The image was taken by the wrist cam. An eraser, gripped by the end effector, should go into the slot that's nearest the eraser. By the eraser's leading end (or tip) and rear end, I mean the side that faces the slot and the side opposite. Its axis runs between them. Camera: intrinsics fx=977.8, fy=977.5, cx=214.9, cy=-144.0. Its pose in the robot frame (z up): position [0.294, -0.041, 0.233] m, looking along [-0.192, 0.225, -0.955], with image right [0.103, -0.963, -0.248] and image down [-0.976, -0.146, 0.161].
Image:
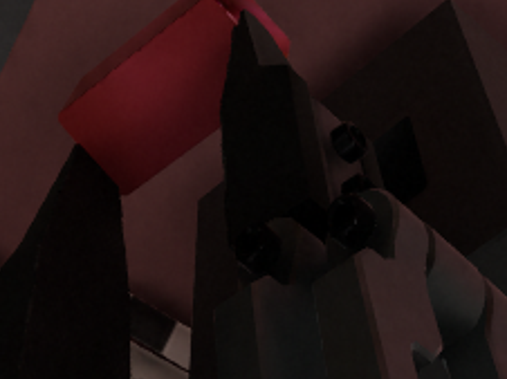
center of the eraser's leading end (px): [209, 121]
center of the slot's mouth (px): [332, 213]
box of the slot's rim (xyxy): [251, 113, 428, 316]
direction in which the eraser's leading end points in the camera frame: [0.66, 0.75, 0.07]
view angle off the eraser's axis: 75°
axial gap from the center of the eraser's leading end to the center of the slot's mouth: 34.2 mm
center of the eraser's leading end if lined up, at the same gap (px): [207, 113]
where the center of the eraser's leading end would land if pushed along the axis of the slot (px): [337, 222]
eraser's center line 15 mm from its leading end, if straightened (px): [150, 73]
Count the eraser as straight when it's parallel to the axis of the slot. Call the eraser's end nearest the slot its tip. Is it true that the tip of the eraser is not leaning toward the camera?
No
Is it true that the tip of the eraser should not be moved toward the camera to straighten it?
Yes
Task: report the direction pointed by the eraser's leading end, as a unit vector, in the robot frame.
[-0.67, -0.73, -0.11]
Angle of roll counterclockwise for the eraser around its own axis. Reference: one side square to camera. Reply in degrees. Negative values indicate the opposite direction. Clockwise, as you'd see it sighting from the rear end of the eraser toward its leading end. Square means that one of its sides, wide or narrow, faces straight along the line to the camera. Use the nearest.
-27
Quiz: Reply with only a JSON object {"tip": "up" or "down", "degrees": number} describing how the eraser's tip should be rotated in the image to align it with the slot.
{"tip": "up", "degrees": 9}
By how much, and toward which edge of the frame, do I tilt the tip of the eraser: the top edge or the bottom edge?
9° toward the top edge
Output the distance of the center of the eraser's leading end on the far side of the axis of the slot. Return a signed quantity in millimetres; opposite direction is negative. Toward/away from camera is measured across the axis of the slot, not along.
-3.0
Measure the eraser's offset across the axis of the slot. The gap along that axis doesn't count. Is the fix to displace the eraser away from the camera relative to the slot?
Yes
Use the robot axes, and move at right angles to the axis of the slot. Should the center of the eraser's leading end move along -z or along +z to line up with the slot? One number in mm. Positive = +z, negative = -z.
-2.8
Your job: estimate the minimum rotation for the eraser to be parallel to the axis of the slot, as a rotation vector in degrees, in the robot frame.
[9, -8, 3]
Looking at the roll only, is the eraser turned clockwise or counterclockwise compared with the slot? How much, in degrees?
0°
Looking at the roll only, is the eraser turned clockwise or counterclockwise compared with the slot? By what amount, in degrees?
0°
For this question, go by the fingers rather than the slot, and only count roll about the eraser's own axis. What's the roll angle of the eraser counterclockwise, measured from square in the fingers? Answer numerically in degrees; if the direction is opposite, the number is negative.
-1
